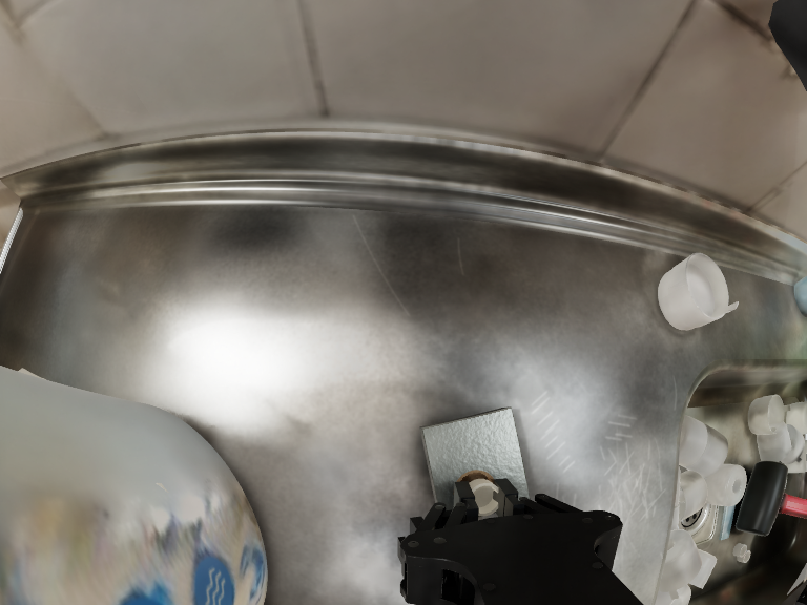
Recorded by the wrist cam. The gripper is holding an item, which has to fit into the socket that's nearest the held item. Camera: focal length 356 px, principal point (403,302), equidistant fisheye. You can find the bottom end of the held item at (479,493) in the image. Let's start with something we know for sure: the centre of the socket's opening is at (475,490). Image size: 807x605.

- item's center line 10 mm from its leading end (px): (483,498)
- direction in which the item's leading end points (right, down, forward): [-0.02, 0.30, 0.95]
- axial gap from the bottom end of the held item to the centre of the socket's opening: 0.12 cm
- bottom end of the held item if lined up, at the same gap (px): (475,491)
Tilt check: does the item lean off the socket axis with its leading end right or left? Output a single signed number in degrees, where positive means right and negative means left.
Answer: 0
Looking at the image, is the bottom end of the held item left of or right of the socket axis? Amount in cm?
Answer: right, 0.18 cm
